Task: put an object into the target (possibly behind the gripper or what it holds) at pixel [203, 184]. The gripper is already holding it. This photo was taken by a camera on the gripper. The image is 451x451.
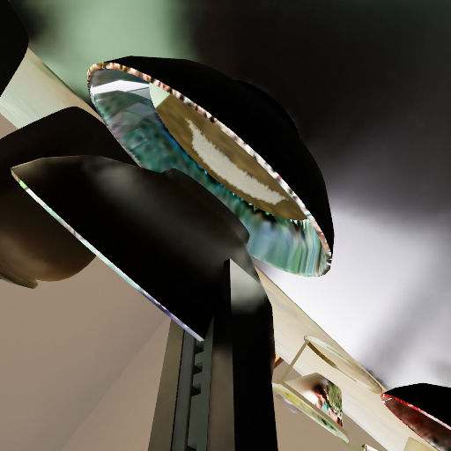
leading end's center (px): [209, 203]
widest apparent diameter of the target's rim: 296 px
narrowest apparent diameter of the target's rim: 81 px
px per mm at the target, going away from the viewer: 0.9
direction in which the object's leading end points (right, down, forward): [0.64, -0.75, 0.16]
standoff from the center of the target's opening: 4 mm
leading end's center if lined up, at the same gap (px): [193, 195]
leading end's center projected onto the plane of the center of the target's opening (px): [218, 192]
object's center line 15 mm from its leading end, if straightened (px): [174, 245]
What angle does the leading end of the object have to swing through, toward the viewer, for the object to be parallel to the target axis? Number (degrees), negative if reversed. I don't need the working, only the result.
-4.3
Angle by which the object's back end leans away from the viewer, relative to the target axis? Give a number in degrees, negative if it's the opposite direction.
+4.3
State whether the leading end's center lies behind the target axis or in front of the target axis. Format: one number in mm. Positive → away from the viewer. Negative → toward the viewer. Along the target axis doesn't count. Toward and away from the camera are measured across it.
-4
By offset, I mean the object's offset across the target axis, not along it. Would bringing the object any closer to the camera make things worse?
Yes
